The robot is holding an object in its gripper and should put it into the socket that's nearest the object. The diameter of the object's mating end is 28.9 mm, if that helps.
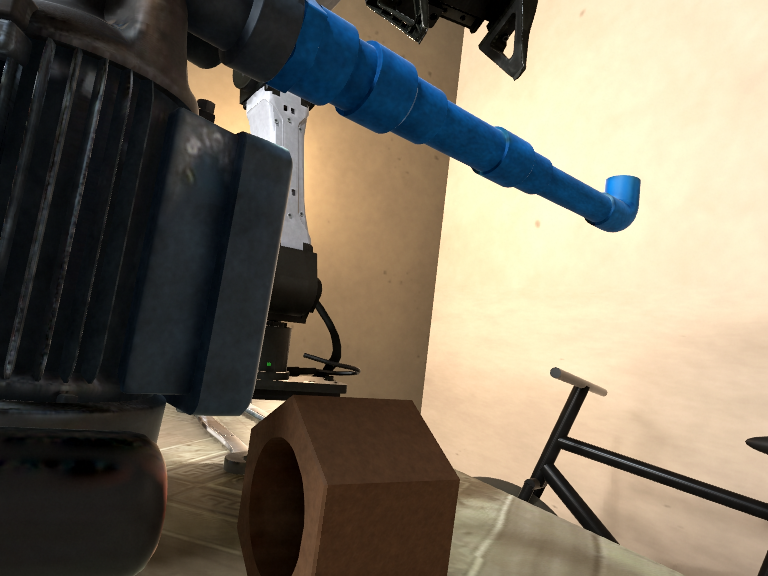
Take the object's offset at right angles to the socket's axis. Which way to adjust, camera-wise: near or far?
Near.

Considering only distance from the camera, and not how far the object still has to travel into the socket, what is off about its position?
It is too far from the camera
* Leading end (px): (156, 504)

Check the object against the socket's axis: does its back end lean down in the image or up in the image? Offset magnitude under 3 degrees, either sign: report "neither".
neither

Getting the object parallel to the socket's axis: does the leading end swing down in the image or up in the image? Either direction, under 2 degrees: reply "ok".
ok
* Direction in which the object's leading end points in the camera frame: [0.83, 0.17, 0.53]
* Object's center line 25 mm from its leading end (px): (13, 507)
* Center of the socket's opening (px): (274, 509)
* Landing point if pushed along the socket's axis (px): (264, 498)
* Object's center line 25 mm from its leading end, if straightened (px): (12, 511)

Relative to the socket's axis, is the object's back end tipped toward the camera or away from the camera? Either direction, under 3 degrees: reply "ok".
ok
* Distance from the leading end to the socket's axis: 6.3 mm
